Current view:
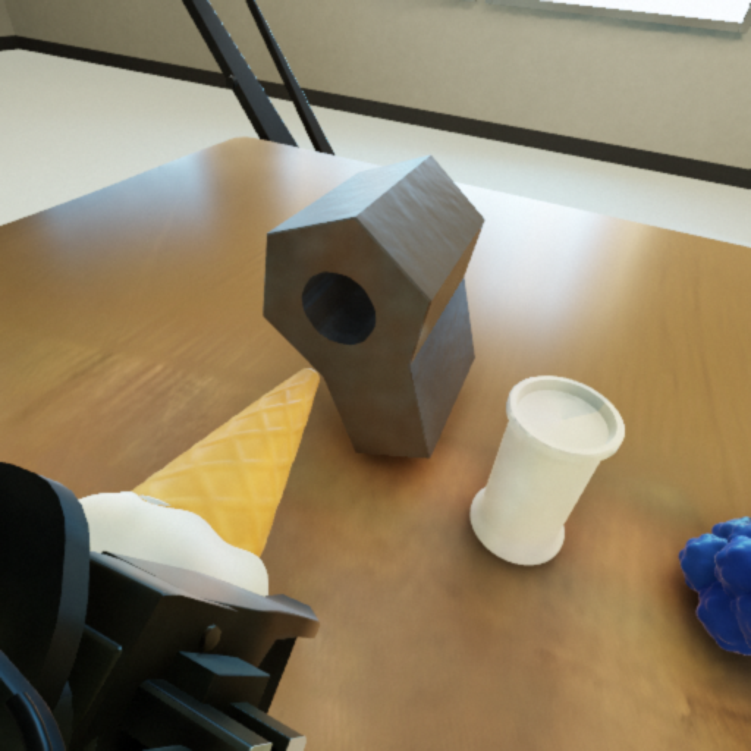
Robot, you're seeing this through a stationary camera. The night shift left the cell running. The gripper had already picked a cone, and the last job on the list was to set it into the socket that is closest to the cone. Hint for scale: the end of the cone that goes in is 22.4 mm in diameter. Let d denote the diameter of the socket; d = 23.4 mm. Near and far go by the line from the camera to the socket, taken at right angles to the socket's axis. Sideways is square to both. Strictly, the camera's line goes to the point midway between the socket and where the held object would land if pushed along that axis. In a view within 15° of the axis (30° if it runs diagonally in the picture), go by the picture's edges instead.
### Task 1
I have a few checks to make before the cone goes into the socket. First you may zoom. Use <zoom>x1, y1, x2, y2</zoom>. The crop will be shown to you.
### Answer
<zoom>130, 260, 540, 670</zoom>
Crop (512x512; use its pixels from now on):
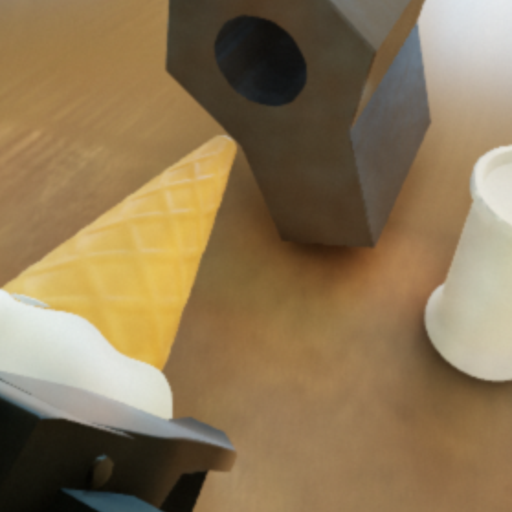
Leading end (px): (228, 141)
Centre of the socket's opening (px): (259, 62)
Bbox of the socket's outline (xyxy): [214, 15, 306, 106]
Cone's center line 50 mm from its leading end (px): (81, 337)
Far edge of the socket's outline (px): (235, 90)
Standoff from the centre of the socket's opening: 19 mm
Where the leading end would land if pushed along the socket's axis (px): (266, 96)
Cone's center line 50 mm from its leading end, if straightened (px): (72, 324)

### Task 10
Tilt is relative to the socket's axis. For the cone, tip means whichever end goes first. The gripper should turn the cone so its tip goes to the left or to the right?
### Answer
So the tip goes to the right.

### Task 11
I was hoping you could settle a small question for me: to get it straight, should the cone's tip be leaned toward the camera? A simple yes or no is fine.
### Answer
No

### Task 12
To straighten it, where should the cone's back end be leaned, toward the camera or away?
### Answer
It should be leaned toward the camera.

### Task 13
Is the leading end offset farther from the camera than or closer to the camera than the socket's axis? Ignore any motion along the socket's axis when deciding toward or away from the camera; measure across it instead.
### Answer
Farther
